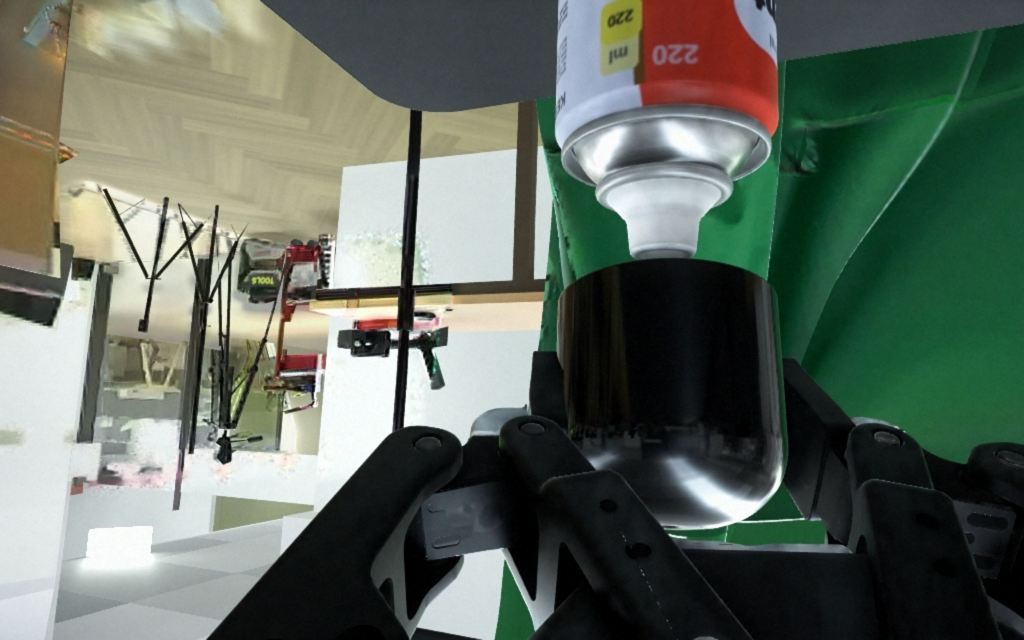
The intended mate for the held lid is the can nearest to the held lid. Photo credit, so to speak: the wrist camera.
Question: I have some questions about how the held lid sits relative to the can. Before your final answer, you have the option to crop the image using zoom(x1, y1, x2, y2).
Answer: zoom(460, 150, 880, 570)
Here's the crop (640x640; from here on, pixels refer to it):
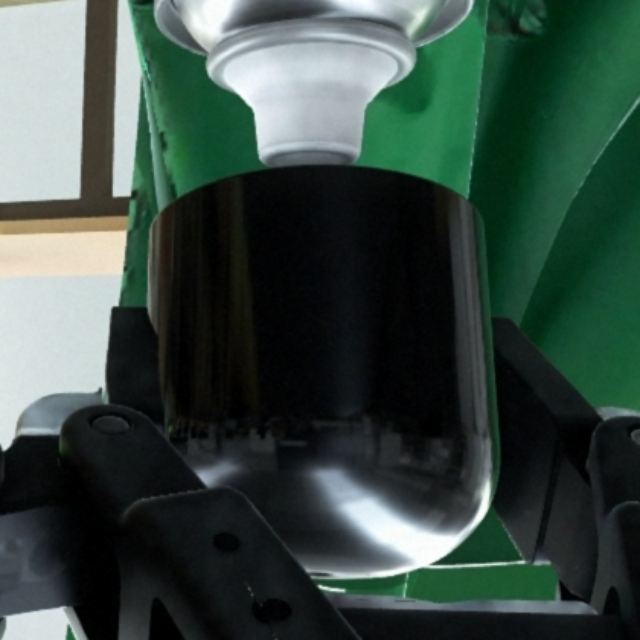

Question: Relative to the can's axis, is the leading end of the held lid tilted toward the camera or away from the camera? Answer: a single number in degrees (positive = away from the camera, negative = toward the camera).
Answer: +15

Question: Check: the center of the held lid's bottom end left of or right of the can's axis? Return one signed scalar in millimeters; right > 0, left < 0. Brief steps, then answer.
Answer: Leading end at (310, 240), can at (308, 161)
Gap along the axis ≈ 10.9 mm
Pushed straight on, it lands at (310, 175)
Its miss has a component of 2.0 px right
Scale that way ≈ 6.33 px/mm
Offset = 2.0 / 6.33 = 0.3 mm
Final answer: +0.3

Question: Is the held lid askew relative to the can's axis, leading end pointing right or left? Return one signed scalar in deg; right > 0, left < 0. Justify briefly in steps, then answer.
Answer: Leading end at (310, 240)
50 mm back along its center line: (317, 552)
If it were straight, that would be at (310, 551)
The difference has a component of 6.1 px right
At about 6.75 px/mm, that's 6.1 / 6.75 = 0.9 mm
Its back end leans asin(0.9 / 50) = 1° that way, so its leading end points left
Final answer: -1

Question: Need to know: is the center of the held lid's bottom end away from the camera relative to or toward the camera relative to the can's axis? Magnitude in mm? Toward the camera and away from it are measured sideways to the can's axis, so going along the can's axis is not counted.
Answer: away, 10.3 mm

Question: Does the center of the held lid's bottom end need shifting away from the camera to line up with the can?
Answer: no

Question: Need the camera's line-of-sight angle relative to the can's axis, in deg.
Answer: 76°

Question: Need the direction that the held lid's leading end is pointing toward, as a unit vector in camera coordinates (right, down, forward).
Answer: [0.07, -0.92, 0.39]

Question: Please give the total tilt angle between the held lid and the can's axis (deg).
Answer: 15°
